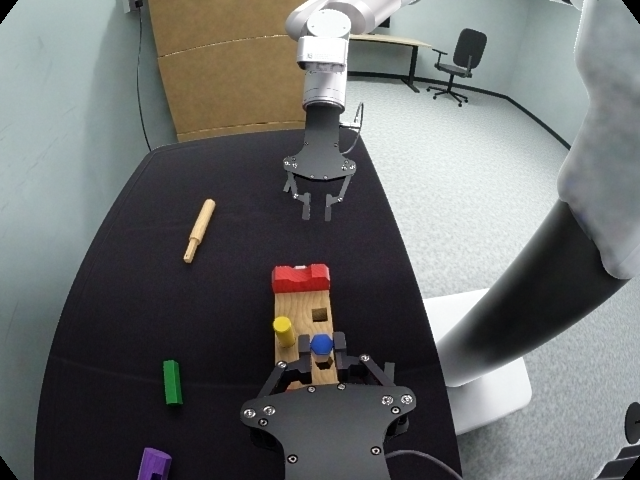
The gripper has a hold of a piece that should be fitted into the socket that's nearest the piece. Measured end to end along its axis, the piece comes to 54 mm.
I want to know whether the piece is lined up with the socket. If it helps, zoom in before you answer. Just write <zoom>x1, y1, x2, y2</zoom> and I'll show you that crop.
<zoom>270, 310, 370, 410</zoom>
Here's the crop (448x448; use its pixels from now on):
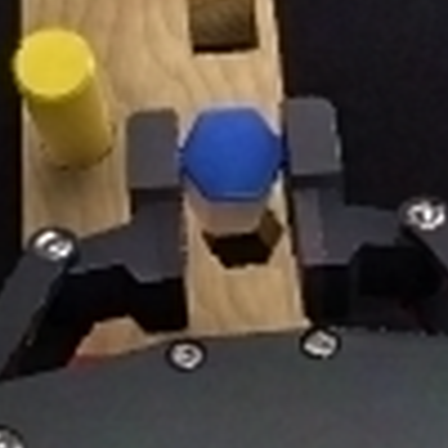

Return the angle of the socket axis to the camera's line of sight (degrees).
14.6

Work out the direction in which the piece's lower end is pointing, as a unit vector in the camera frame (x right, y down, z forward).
[0.00, 0.53, 0.85]

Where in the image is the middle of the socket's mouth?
(242, 232)

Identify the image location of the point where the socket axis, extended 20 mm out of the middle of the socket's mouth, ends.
(244, 207)

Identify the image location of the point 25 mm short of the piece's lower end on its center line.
(230, 179)

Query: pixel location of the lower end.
(228, 197)

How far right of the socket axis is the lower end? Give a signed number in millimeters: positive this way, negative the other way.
-3

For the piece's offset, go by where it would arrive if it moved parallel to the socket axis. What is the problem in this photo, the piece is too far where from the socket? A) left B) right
A

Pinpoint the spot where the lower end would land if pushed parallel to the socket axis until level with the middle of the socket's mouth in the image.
(228, 223)

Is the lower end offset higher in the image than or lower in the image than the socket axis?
higher

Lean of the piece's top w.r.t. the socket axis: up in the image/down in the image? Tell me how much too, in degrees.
8.8 degrees down

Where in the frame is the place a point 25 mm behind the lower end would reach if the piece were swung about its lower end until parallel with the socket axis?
(229, 159)

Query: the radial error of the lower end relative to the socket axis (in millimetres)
4
